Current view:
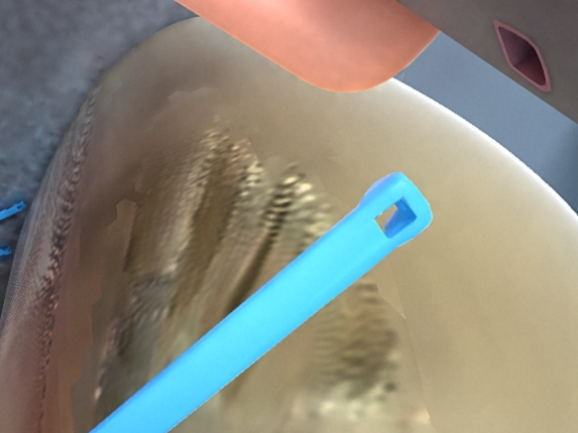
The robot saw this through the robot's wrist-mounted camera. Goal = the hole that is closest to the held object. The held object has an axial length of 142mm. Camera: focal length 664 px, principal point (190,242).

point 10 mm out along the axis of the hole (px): (464,99)

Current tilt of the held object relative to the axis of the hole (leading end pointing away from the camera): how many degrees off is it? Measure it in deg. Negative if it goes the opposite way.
7

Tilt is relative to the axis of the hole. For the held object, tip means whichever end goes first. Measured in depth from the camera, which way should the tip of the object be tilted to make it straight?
Toward the camera
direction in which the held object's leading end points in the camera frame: [0.77, -0.63, -0.08]
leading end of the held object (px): (417,190)

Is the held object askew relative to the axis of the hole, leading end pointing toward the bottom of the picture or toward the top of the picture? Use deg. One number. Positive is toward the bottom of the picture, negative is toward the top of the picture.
-3

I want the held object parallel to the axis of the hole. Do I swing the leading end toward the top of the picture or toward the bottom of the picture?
down
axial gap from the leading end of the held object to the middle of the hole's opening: 25 mm

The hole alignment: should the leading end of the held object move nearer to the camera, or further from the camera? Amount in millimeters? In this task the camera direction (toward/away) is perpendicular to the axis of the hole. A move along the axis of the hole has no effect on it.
9 mm further

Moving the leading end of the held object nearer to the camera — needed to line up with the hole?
no
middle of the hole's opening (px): (523,57)
